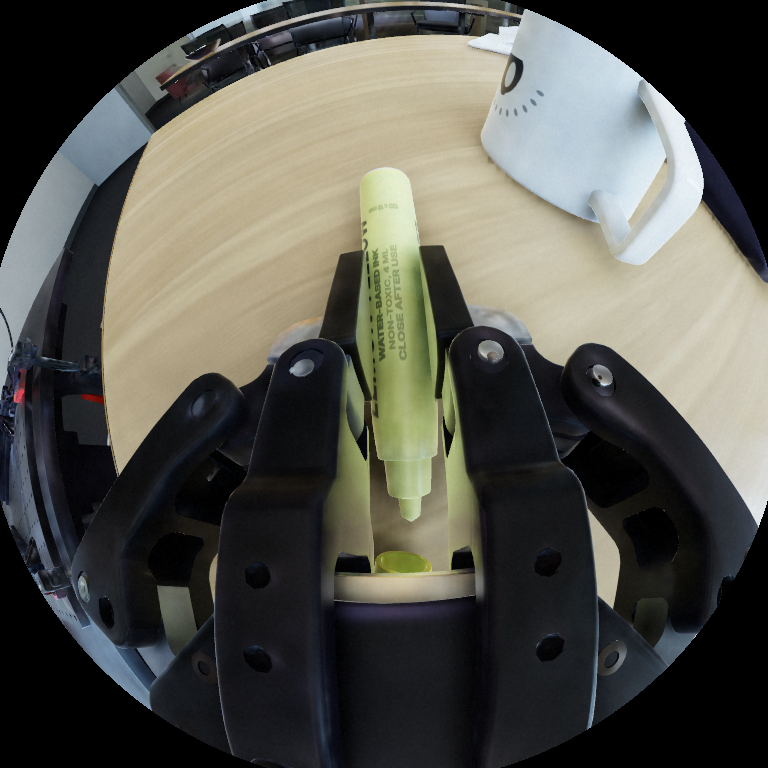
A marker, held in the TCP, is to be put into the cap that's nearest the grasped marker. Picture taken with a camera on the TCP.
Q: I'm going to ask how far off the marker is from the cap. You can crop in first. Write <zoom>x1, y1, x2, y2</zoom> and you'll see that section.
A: <zoom>290, 360, 510, 580</zoom>
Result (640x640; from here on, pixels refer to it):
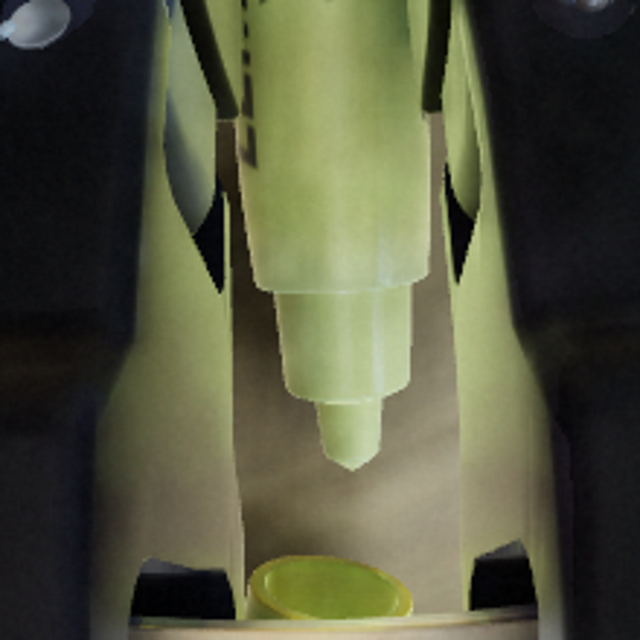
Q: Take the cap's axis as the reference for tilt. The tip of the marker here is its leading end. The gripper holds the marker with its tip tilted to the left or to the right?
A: The tip is tilted to the right.
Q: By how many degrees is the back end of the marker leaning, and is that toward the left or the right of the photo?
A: 12°, toward the left.
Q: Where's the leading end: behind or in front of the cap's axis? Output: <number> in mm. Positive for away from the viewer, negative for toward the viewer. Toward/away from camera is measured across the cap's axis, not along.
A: 3.2
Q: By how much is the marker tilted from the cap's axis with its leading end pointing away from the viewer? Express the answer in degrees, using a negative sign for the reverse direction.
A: 4
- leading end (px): (352, 470)
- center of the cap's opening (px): (332, 588)
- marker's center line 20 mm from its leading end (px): (341, 270)
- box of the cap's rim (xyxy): [265, 560, 398, 621]
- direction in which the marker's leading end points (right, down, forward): [0.07, 0.99, -0.11]
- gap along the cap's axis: 11.7 mm
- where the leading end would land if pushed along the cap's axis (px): (332, 574)
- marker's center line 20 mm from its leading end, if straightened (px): (385, 269)
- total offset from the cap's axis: 3.2 mm
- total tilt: 12°
